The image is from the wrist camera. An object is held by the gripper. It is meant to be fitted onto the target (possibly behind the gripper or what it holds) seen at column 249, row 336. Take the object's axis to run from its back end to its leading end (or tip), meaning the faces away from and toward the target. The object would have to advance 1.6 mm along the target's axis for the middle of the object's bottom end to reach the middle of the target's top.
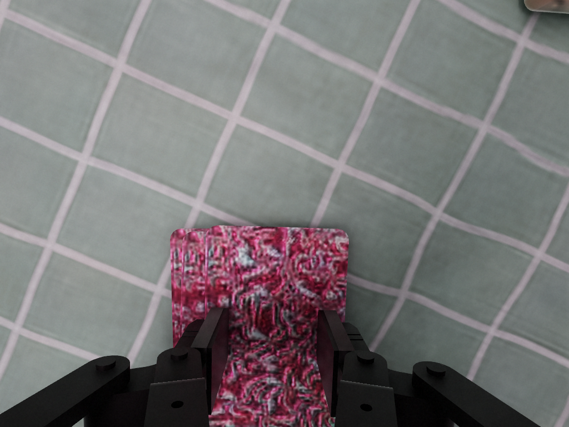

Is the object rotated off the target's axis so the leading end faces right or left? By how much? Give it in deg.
0 degrees
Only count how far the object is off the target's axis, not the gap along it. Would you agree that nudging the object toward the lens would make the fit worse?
Yes
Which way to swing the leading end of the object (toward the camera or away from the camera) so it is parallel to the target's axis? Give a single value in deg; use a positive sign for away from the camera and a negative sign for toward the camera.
-1
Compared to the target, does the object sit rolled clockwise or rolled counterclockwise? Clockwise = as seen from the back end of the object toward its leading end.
Counterclockwise
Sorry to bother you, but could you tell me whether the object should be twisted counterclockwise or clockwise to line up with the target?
Clockwise
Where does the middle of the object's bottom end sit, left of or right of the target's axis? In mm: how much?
Left, 0.6 mm
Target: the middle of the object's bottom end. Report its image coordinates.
x=249, y=330
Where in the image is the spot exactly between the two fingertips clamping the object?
x=272, y=337
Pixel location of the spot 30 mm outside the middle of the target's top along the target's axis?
x=246, y=377
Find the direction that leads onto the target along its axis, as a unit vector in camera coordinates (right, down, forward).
[-0.05, -0.12, 0.99]
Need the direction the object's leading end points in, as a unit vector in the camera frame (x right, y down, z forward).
[-0.05, -0.11, 0.99]
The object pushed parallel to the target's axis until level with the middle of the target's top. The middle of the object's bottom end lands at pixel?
x=249, y=329
